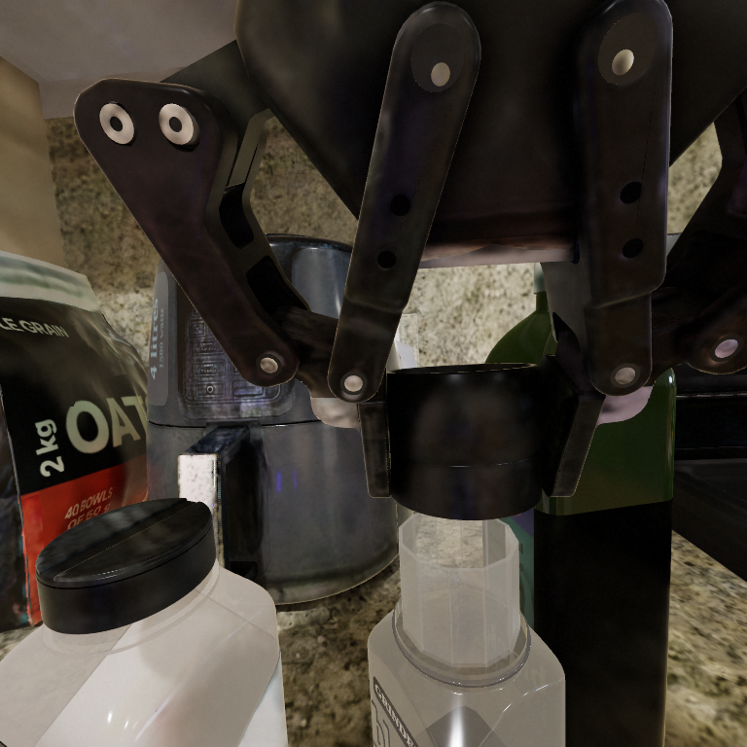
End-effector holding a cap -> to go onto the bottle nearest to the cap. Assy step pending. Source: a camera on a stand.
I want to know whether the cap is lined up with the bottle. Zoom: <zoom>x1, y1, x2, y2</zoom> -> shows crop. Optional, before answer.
<zoom>290, 250, 700, 660</zoom>
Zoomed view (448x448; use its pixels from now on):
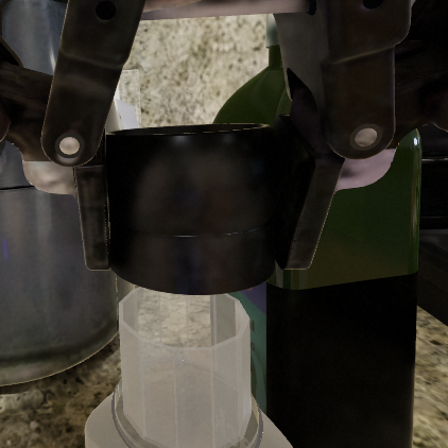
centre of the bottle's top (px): x=180, y=310
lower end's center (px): x=188, y=259
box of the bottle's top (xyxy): [117, 280, 248, 350]
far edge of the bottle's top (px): x=180, y=280
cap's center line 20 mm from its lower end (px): x=185, y=193
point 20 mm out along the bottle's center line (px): x=178, y=251
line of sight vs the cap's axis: 69 degrees
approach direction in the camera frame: [0.06, 0.99, 0.10]
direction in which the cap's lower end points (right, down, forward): [0.06, 1.00, 0.05]
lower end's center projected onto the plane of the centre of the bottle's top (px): x=190, y=325
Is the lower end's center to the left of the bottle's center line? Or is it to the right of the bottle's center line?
right
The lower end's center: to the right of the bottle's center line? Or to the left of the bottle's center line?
right
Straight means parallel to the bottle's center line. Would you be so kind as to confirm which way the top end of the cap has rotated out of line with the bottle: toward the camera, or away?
Away
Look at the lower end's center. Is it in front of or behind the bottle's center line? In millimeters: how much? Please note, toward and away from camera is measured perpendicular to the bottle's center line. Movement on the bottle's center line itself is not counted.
8.0 mm in front
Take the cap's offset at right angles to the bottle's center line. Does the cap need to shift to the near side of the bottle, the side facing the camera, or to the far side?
far
